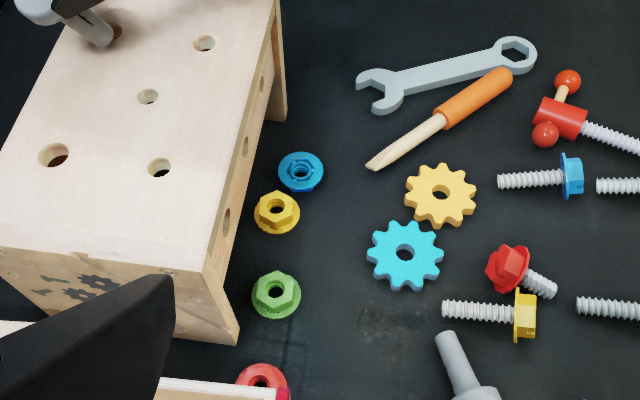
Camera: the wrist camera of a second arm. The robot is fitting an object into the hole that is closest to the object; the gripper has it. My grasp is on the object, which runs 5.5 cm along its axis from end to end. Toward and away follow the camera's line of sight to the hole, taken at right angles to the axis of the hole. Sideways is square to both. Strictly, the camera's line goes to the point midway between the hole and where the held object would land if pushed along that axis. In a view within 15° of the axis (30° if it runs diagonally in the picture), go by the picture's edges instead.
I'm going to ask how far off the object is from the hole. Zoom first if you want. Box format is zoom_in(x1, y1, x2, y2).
zoom_in(60, 0, 170, 110)
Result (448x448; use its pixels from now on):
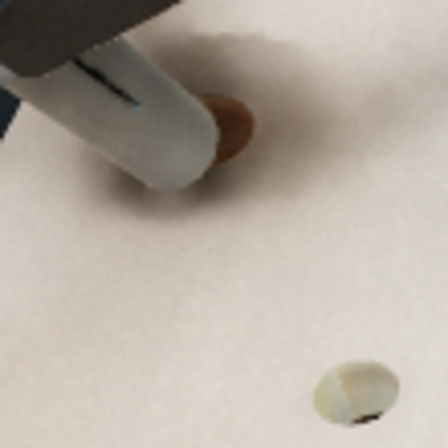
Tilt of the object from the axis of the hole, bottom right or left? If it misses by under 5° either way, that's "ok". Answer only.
right
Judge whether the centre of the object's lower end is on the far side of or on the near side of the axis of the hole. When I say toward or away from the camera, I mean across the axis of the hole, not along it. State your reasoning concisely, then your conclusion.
Bottom at (176, 146), hole at (201, 131)
Gap along the axis ≈ 11.1 mm
Pushed straight in, it lands at (200, 202)
Its miss has a component of 67.3 px to the near side
Scale that way ≈ 4.62 px/mm
Offset = 67.3 / 4.62 = 14.6 mm
=> near side
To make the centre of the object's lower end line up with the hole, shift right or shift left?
right
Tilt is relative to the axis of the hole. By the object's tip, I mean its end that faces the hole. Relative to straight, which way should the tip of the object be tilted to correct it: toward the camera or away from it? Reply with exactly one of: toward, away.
toward
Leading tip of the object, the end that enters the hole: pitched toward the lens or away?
Away
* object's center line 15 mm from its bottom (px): (113, 97)
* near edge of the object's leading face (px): (195, 182)
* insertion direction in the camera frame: [0.01, 0.52, 0.86]
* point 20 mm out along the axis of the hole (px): (159, 27)
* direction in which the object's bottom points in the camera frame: [0.25, 0.20, 0.95]
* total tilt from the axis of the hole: 24°
